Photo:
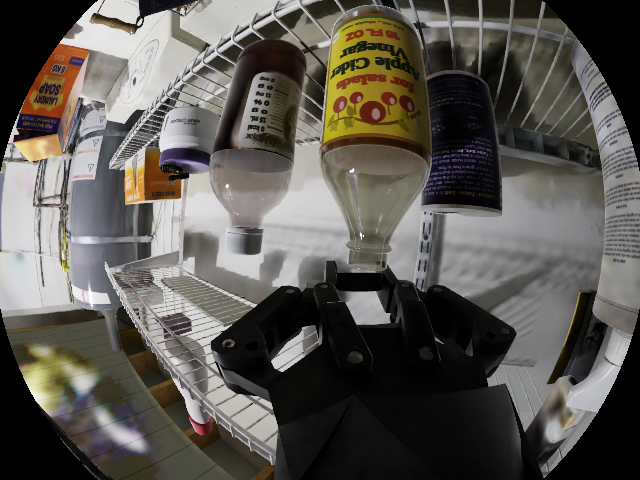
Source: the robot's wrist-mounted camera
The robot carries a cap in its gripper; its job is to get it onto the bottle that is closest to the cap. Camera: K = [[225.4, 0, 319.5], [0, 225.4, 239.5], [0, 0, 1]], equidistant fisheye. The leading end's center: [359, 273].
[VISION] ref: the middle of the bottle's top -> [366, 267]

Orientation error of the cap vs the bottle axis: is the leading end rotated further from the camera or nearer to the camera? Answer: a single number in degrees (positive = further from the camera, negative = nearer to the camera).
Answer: +13
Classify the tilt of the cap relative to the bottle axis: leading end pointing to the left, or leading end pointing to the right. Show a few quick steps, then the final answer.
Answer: Leading end at [359, 273]
10 mm back along its center line: [359, 288]
If it were straight, that would be at [357, 287]
The difference has a component of 1.7 px to the right
At about 1.49 px/mm, that's 1.7 / 1.49 = 1.1 mm
Its rear end leans asin(1.1 / 10) = 6° that way, so its leading end points to the left
Final answer: left
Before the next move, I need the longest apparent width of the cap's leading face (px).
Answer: 45
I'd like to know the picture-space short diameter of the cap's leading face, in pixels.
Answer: 1
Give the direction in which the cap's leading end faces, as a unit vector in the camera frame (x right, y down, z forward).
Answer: [0.02, -0.99, 0.17]
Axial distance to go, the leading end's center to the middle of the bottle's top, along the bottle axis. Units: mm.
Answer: 6.2 mm
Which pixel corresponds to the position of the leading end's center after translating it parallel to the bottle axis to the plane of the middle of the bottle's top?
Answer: [360, 263]
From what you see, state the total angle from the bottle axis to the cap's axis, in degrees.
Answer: 14
